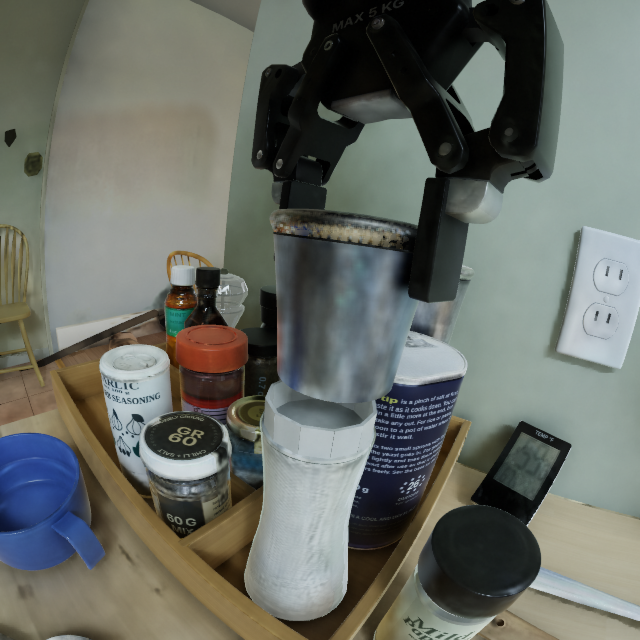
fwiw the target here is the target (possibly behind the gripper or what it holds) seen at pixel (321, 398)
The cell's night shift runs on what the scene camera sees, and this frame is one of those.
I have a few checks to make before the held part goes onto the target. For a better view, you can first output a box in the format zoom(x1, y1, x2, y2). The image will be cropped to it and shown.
zoom(160, 200, 530, 570)
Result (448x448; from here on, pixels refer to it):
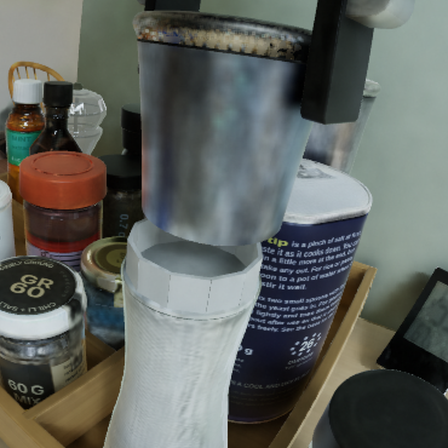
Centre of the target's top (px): [196, 240]
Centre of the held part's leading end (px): [212, 211]
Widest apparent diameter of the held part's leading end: 141 px
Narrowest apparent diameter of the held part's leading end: 58 px
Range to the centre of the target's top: 13.1 cm
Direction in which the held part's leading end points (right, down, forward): [-0.12, 0.96, 0.26]
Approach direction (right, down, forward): [-0.11, 0.95, 0.28]

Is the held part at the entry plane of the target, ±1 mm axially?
No
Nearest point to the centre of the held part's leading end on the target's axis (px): [198, 224]
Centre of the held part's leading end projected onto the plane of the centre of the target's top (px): [209, 226]

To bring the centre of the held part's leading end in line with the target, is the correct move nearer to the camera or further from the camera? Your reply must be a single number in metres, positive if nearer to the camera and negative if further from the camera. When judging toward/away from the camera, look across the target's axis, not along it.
0.0113

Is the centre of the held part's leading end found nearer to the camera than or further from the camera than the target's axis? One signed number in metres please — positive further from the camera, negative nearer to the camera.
0.0113

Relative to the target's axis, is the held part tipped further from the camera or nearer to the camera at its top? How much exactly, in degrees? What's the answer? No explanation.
Further, 1 degree
